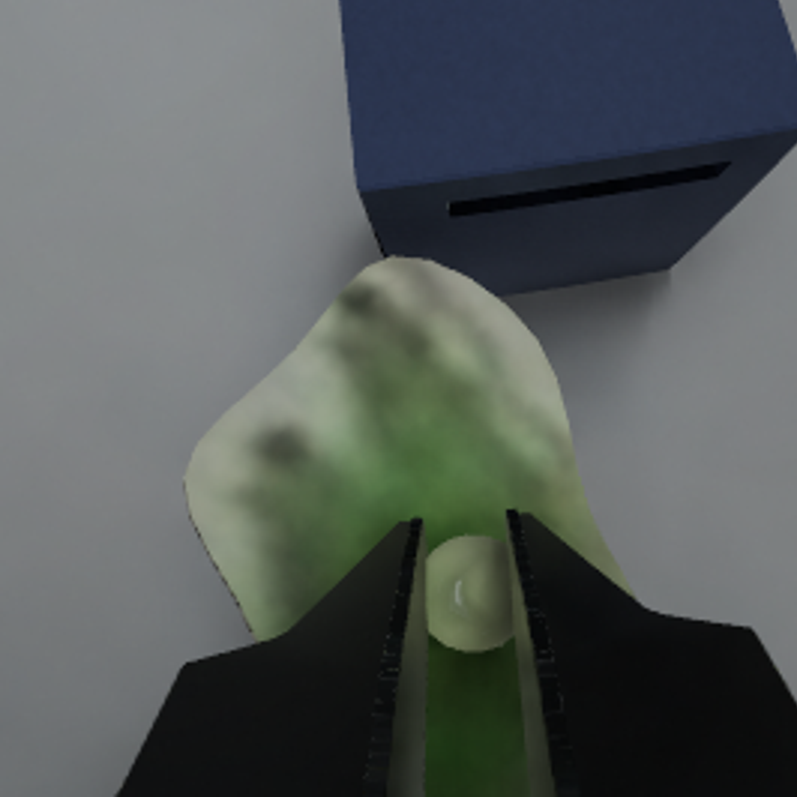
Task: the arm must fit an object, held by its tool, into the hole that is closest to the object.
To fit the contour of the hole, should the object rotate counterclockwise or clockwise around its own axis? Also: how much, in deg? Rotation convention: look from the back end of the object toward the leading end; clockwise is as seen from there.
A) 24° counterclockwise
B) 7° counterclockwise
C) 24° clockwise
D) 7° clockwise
A
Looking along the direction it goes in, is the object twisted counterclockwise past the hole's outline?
No.
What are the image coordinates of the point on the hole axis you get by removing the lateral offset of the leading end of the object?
(600,239)
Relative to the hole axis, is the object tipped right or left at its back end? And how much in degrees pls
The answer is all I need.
1° right
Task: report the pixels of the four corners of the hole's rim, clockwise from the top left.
(447,202), (733,160), (719,177), (448,217)
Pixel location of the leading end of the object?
(406,263)
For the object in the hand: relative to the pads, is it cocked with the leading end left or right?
left
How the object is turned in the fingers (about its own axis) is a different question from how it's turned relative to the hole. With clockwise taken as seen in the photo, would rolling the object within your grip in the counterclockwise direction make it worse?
No
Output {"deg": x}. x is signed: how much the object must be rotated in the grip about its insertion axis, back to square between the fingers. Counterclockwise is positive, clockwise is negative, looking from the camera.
{"deg": 24}
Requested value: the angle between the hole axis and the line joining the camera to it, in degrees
74
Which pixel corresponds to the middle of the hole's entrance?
(591,190)
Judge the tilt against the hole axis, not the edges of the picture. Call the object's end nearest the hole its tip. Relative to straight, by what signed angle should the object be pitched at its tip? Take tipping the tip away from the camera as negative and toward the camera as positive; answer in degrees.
+12°
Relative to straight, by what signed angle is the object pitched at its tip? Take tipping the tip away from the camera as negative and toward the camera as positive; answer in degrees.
-12°
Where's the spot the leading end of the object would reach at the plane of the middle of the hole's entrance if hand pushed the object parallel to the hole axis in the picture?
(400,212)
